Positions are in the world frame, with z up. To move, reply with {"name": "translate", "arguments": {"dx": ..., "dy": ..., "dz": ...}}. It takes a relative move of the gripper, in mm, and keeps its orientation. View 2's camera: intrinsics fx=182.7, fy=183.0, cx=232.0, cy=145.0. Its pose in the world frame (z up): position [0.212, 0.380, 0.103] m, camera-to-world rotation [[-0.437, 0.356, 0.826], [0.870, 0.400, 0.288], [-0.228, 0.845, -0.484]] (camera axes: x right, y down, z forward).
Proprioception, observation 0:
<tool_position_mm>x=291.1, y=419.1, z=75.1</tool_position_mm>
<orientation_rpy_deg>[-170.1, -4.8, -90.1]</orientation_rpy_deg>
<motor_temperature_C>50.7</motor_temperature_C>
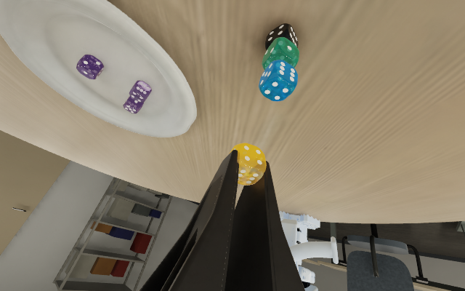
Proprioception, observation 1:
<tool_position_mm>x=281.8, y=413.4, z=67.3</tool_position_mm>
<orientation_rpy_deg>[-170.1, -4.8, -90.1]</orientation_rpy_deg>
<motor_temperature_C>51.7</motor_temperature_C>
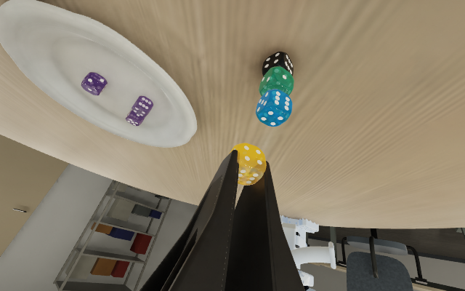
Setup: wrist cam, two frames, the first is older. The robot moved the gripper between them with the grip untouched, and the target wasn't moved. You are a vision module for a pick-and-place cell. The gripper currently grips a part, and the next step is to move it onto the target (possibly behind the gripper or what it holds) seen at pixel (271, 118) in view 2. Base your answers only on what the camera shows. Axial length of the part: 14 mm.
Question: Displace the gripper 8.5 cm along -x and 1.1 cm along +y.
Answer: {"name": "translate", "arguments": {"dx": -85.0, "dy": 11.0, "dz": 0.0}}
